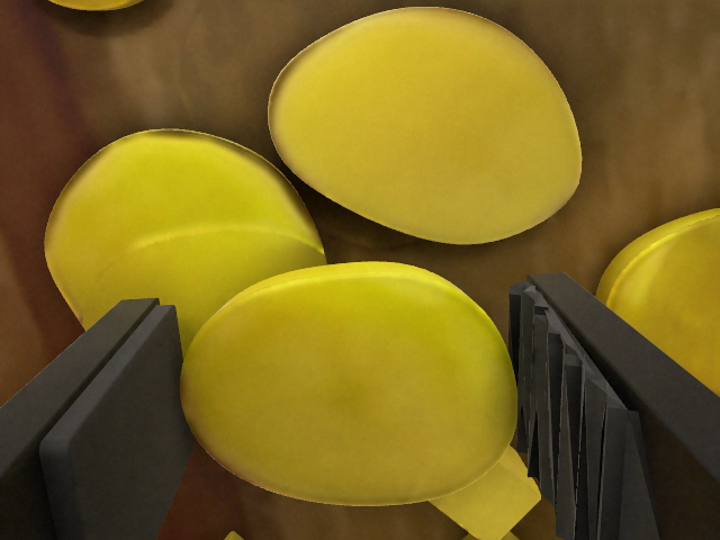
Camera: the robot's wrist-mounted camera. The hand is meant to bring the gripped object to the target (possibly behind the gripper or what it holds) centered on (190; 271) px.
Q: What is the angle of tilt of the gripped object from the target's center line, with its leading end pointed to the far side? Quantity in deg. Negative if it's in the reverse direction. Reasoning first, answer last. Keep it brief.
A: Leading end at [349, 371]
10 mm back along its center line: [350, 396]
If it were straight, that would be at [351, 396]
The difference has a component of 0.3 px to the far side
At about 5.5 px/mm, that's 0.3 / 5.5 = 0.1 mm
Its back end leans asin(0.1 / 10) = 1° that way, so its leading end points to the near side
Answer: -1
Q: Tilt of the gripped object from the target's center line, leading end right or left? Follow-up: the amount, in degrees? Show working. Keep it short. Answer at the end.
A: Leading end at [349, 371]
10 mm back along its center line: [350, 396]
If it were straight, that would be at [351, 396]
The difference has a component of 0.7 px left
At about 5.91 px/mm, that's 0.7 / 5.91 = 0.1 mm
Its back end leans asin(0.1 / 10) = 1° that way, so its leading end points right
Answer: Right, 1°
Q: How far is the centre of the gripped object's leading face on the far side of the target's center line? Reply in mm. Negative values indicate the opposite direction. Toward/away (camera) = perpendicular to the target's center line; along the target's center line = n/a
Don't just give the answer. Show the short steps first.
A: Leading end at [349, 371], target at [190, 271]
Gap along the axis ≈ 20.0 mm
Pushed straight on, it lands at [347, 330]
Its miss has a component of 16.8 px to the far side
Scale that way ≈ 4.58 px/mm
Offset = 16.8 / 4.58 = 3.7 mm
Answer: +3.7
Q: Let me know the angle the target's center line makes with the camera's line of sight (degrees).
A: 20°
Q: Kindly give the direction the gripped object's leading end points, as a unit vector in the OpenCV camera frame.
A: [-0.03, -0.28, 0.96]
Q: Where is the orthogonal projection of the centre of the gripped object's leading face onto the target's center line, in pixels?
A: [166, 303]
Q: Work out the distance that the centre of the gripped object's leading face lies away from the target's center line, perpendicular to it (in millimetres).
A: 34.5 mm
